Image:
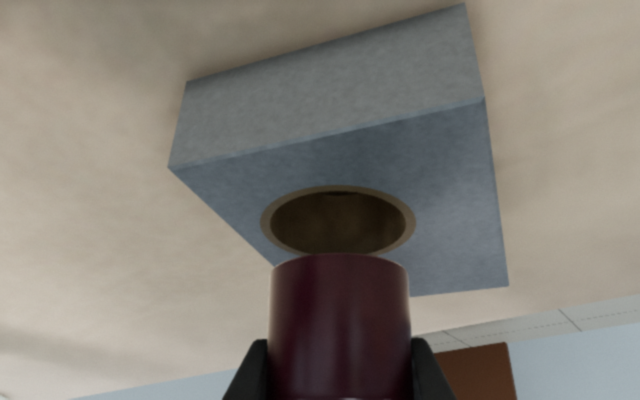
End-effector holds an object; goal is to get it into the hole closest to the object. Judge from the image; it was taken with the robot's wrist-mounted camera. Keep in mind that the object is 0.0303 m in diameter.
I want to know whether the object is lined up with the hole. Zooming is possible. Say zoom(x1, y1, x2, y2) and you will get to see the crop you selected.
zoom(200, 60, 540, 400)
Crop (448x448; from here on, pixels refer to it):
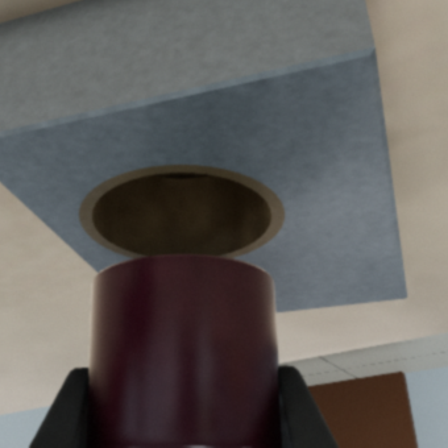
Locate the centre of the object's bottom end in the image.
(182, 285)
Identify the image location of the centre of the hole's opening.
(181, 221)
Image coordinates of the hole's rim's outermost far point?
(181, 259)
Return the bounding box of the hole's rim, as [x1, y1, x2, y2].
[92, 172, 270, 259]
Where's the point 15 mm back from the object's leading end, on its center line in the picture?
(183, 377)
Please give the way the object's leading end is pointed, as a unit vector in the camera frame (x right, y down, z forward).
[0.01, -0.89, 0.45]
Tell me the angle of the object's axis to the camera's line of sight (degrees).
72.0
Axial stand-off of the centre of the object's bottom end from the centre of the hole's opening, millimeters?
12.6 mm
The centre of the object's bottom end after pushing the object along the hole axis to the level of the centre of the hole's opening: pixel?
(182, 219)
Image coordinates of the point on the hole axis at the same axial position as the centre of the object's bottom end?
(181, 286)
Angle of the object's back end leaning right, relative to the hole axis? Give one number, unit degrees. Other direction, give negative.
+0.6
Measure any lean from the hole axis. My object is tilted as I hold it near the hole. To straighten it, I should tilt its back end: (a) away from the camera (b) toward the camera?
b
